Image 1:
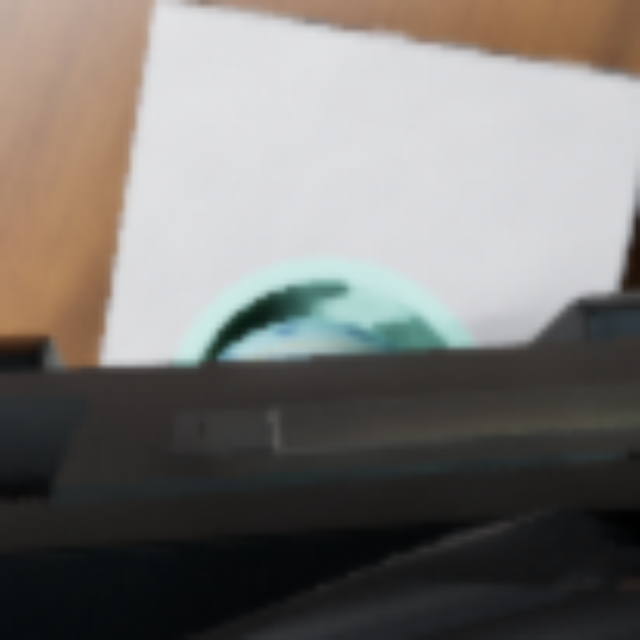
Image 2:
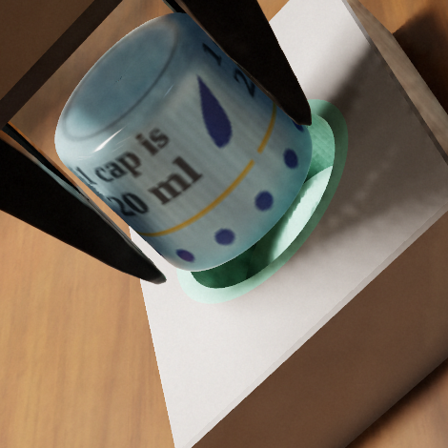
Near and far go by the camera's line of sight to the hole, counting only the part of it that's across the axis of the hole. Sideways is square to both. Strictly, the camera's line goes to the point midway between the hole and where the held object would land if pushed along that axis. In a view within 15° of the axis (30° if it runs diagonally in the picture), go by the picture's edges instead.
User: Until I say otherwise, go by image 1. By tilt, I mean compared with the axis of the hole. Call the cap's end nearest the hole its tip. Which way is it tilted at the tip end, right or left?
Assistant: left

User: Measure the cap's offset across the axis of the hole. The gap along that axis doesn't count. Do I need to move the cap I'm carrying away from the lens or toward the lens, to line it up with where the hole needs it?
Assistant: I need to move it toward the lens.

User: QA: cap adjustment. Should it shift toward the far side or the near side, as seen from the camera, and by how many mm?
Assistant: Near side, 2.2 mm

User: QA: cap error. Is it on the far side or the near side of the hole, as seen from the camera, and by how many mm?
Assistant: Far side, 2.2 mm

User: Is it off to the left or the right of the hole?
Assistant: left
